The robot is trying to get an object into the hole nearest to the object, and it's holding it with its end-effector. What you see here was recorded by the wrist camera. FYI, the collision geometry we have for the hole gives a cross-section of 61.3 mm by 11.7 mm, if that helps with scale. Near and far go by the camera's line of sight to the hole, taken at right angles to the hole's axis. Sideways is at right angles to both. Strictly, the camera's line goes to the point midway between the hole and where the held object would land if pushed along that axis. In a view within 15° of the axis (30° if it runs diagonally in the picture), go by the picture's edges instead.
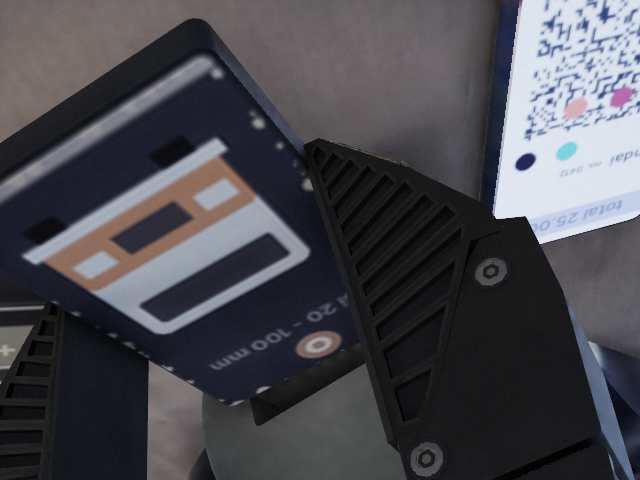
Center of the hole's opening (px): (341, 355)
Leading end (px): (320, 347)
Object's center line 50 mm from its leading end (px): (212, 255)
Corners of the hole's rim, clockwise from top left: (247, 391), (431, 278), (448, 313), (255, 428)
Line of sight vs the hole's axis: 38 degrees
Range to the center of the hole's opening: 18.9 cm
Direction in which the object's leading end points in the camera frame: [0.46, 0.50, 0.73]
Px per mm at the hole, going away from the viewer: 3.0
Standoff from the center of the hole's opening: 3.8 mm
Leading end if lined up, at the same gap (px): (334, 350)
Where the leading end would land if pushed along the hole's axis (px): (328, 352)
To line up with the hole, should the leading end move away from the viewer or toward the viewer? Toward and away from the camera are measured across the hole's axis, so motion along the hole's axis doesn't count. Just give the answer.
Toward
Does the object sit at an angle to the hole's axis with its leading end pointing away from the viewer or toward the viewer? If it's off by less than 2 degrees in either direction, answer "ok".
Away
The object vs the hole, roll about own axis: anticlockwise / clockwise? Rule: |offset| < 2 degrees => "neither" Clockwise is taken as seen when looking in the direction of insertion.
neither
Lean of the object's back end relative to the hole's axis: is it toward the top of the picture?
Yes
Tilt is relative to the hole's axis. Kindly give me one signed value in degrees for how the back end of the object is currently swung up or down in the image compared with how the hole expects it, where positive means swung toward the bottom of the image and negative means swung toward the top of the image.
-5°
